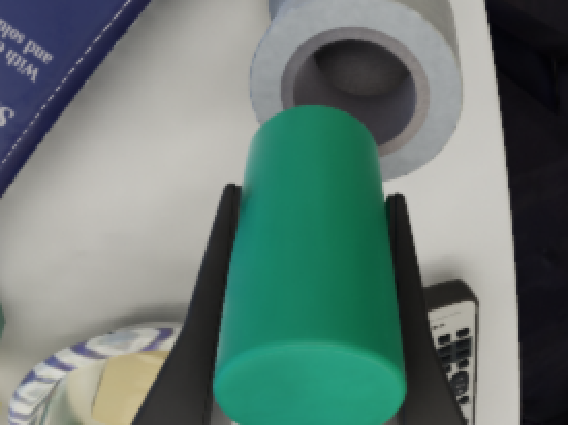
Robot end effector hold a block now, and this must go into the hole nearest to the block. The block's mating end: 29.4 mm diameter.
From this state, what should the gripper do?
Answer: Swing the block's rear end 9° left, pivoting on its leading end. Shift the block 6 mm right and 6 mm closer to the camera. Then guide it straight in.
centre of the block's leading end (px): (312, 159)
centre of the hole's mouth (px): (354, 97)
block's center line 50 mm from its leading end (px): (311, 342)
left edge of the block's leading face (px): (247, 148)
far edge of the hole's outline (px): (340, 147)
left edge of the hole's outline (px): (293, 81)
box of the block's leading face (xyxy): [247, 102, 377, 209]
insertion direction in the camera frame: [0.18, -0.54, 0.82]
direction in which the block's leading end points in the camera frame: [0.02, -0.57, 0.82]
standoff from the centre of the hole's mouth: 22 mm
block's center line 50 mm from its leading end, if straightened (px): (261, 333)
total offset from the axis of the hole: 8 mm
